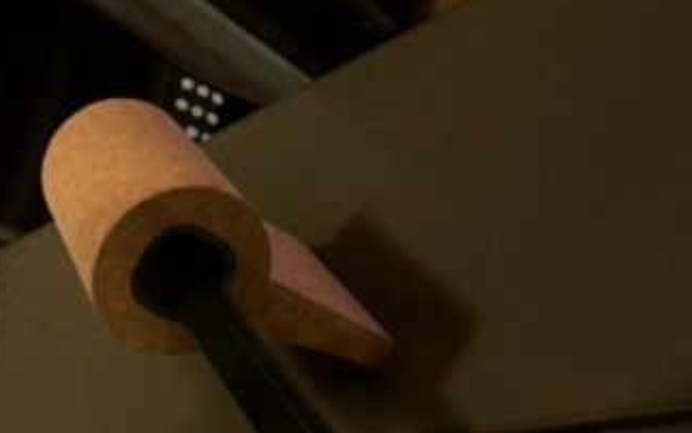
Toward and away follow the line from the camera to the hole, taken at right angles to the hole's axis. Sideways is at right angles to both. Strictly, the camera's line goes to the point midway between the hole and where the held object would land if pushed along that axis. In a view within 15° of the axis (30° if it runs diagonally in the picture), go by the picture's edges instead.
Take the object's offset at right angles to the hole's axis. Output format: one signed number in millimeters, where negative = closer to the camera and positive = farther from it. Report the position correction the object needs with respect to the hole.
-3.6
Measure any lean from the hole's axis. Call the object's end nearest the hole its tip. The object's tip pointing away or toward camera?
toward
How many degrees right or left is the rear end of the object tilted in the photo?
2° right.
